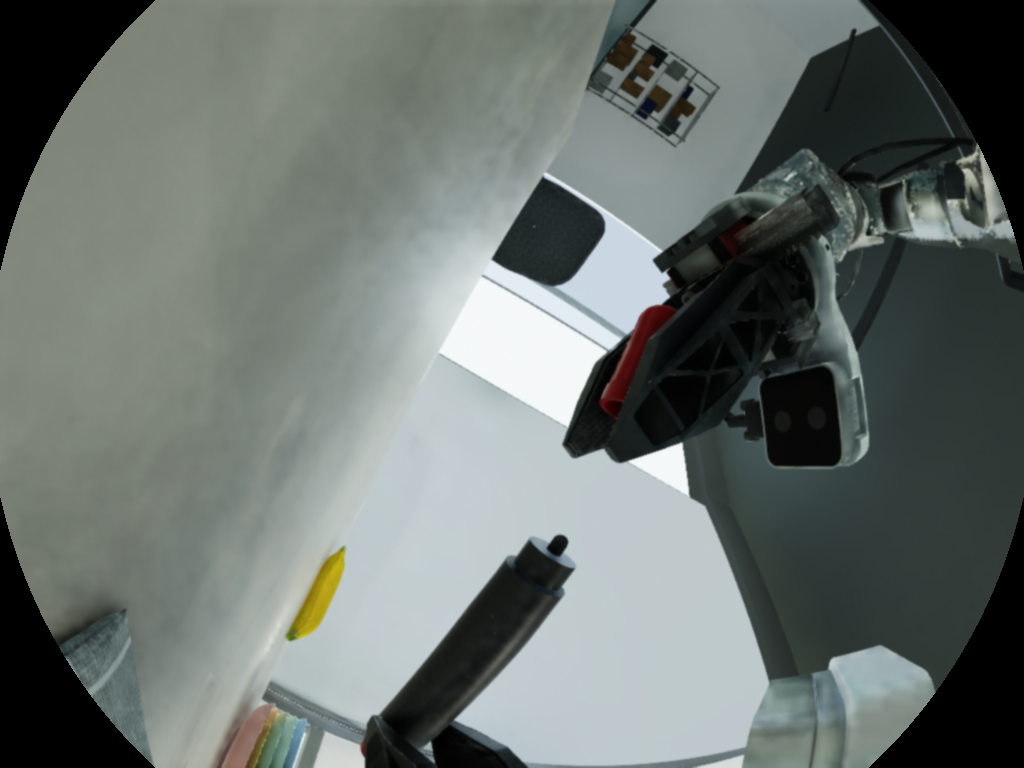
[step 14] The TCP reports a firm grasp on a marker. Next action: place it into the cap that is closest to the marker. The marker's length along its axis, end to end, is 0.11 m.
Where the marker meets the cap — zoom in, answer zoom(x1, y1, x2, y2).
zoom(350, 348, 770, 768)
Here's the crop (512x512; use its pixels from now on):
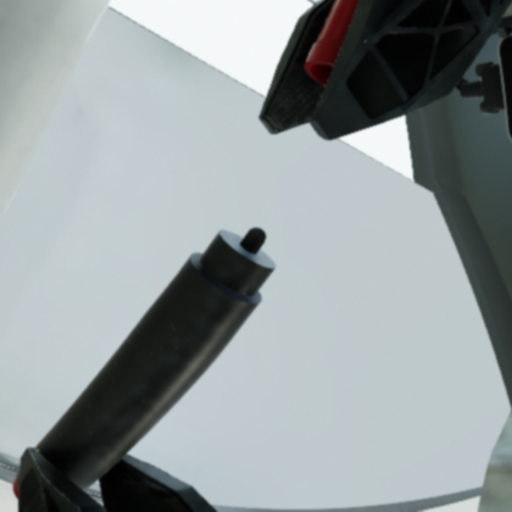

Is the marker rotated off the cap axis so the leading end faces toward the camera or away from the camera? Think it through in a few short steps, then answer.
Leading end at [261, 228]
50 mm back along its center line: [135, 389]
If it were straight, that would be at [151, 414]
The difference has a component of 11.7 px away from the camera
At about 2.06 px/mm, that's 11.7 / 2.06 = 5.7 mm
Its rear end leans asin(5.7 / 50) = 7° that way, so its leading end points toward the camera
Answer: Toward

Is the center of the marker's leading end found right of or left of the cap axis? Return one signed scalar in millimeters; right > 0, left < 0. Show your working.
Leading end at [261, 228], cap at [341, 81]
Gap along the axis ≈ 35.7 mm
Pushed straight in, it lands at [333, 76]
Its miss has a component of 9.0 px left
Scale that way ≈ 4.51 px/mm
Offset = 9.0 / 4.51 = 2.0 mm
Answer: -2.0

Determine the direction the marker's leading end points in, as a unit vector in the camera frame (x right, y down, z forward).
[0.54, -0.83, 0.10]
